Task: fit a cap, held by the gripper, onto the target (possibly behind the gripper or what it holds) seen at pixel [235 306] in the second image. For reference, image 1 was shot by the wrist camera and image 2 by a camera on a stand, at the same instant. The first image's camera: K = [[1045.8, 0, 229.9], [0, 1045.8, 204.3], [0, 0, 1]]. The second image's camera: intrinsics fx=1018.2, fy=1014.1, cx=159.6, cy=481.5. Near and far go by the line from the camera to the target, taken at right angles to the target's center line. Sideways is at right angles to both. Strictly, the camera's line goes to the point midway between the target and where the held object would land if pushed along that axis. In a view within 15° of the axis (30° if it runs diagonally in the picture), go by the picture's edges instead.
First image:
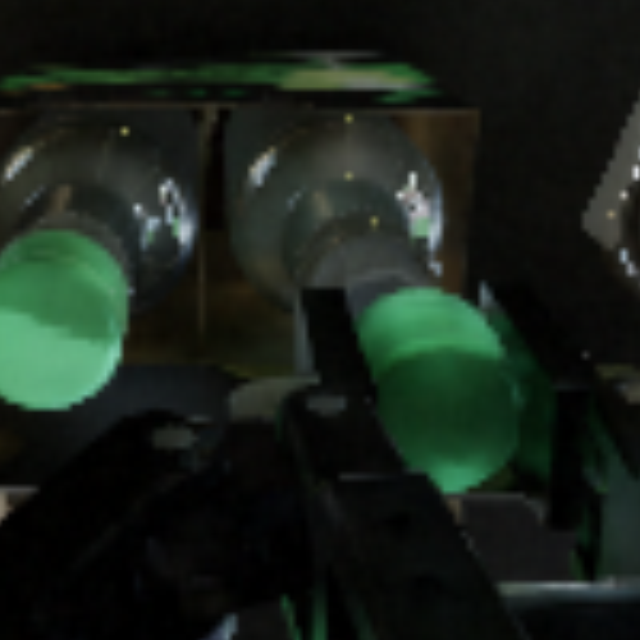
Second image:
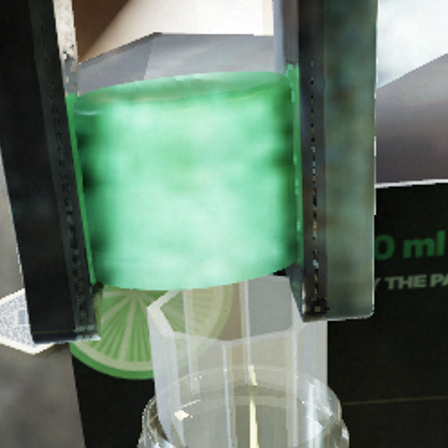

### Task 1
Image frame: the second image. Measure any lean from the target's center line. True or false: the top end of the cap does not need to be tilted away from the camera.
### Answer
True
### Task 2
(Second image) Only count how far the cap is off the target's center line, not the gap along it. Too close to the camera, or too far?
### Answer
Too far.
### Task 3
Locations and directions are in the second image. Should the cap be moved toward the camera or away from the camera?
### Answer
toward the camera
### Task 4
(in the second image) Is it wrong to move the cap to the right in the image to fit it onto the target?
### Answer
No
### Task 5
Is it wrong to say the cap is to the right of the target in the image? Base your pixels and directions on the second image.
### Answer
Yes
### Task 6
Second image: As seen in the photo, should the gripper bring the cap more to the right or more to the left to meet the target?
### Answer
It should bring it more to the right.
